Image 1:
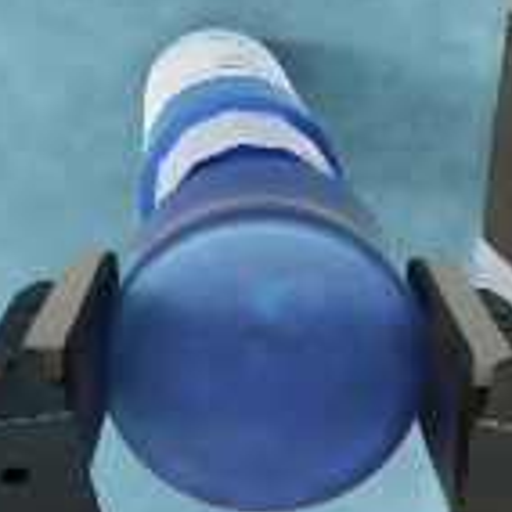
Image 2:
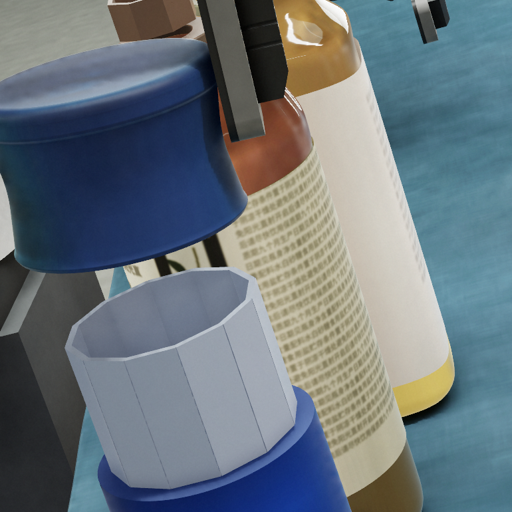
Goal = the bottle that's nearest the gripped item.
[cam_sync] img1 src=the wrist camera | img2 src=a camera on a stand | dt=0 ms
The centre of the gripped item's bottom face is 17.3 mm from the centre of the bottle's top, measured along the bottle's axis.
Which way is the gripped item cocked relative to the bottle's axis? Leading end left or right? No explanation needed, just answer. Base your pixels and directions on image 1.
Right

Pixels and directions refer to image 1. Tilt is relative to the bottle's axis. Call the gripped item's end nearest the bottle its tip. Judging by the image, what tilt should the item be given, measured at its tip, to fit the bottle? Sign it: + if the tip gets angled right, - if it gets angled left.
-5°

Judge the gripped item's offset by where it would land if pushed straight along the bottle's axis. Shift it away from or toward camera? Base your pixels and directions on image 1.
Toward

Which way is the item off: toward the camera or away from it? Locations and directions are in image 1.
Away from the camera, 3.3 mm.

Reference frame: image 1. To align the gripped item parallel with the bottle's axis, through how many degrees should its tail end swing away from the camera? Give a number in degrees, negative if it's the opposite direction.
-2

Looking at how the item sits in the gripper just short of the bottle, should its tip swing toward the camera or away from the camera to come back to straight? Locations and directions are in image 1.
Its tip should swing 2° away from the camera.
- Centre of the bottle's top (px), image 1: (252, 235)
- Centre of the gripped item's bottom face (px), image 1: (260, 283)
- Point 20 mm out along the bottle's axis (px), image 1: (261, 270)
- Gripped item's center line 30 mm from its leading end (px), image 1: (262, 365)
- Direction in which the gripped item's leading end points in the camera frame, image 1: [0.01, -0.21, 0.98]
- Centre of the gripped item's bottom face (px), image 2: (132, 228)
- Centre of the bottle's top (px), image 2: (160, 312)
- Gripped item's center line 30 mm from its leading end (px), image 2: (95, 83)
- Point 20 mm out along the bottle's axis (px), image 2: (128, 222)
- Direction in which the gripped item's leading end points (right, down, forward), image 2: [0.20, 0.94, 0.29]
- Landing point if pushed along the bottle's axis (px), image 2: (160, 306)
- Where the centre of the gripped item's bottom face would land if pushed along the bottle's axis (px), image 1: (253, 252)

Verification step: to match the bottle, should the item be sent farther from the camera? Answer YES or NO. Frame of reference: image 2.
NO
